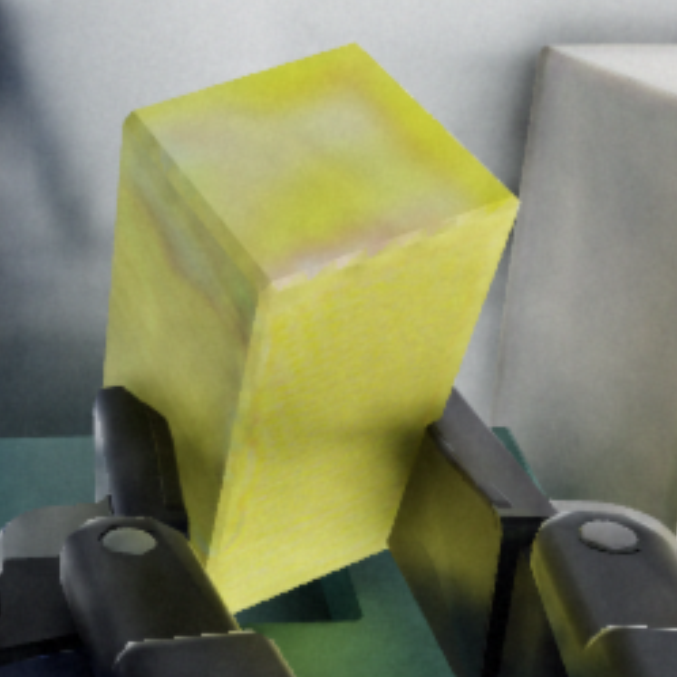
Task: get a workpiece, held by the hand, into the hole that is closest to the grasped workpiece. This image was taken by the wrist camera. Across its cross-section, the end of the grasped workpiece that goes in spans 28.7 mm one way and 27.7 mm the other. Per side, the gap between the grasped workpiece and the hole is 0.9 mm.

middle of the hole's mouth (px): x=222, y=543
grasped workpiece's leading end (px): x=241, y=503
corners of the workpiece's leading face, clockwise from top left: x=94, y=462, x=279, y=391, x=396, y=546, x=198, y=631
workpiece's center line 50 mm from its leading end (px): x=299, y=223
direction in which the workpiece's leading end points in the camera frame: [0.01, 0.66, 0.75]
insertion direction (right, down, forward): [0.01, 0.83, 0.56]
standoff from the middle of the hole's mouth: 6.7 mm
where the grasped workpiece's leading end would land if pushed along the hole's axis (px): x=237, y=542
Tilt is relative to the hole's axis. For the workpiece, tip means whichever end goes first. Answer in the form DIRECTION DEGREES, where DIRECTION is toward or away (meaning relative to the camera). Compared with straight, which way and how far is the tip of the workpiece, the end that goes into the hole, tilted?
away 14.8
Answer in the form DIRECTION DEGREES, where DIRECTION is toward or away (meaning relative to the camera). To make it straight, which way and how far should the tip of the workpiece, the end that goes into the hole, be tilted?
toward 14.8
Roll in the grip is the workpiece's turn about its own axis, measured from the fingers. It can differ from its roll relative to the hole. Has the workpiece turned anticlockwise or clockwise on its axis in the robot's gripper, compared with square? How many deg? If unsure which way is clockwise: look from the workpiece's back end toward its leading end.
anticlockwise, 24.3°
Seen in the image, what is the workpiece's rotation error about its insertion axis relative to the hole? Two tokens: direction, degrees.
anticlockwise 22.9
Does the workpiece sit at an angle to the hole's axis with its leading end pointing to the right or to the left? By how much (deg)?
left, 3.0°
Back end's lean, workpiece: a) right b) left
a
